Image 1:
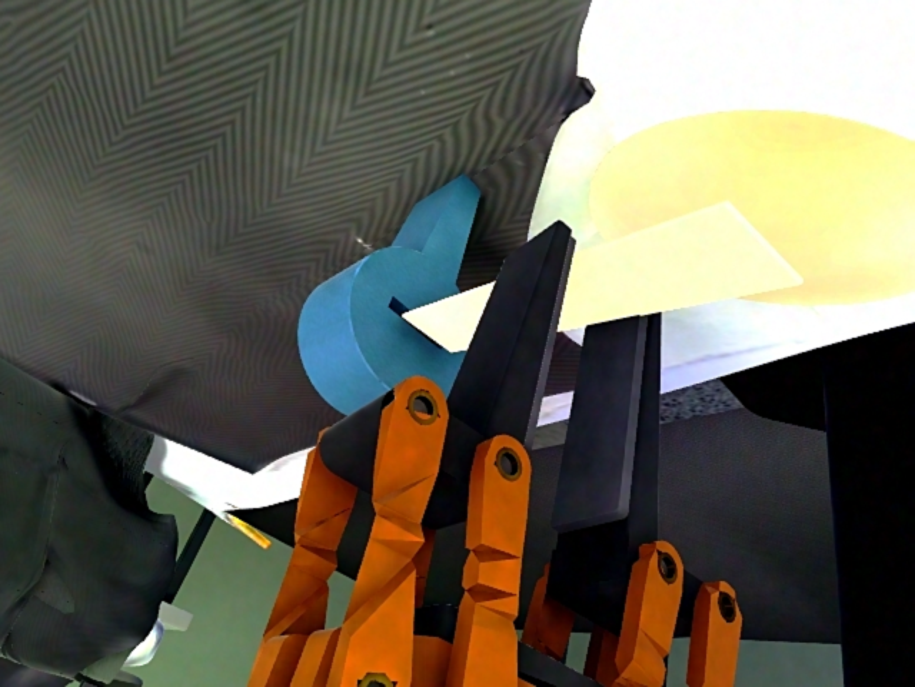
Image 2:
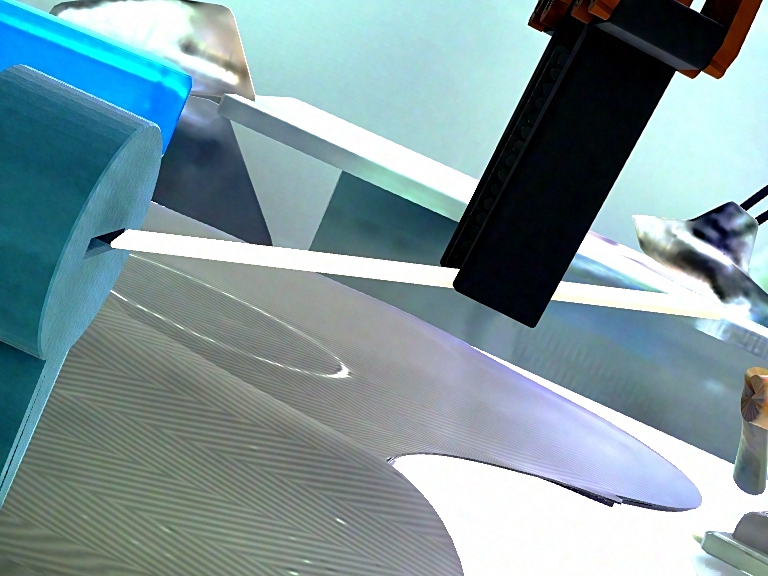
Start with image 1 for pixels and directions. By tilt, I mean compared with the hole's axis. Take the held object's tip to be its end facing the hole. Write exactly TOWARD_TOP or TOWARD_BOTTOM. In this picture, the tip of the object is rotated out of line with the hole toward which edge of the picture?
TOWARD_TOP

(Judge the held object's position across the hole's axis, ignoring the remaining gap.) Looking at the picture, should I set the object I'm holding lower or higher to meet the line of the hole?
higher

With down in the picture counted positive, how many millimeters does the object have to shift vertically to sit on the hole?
-5.1 mm

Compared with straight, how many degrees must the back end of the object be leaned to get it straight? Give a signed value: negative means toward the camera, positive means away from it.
+18°

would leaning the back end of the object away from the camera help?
yes
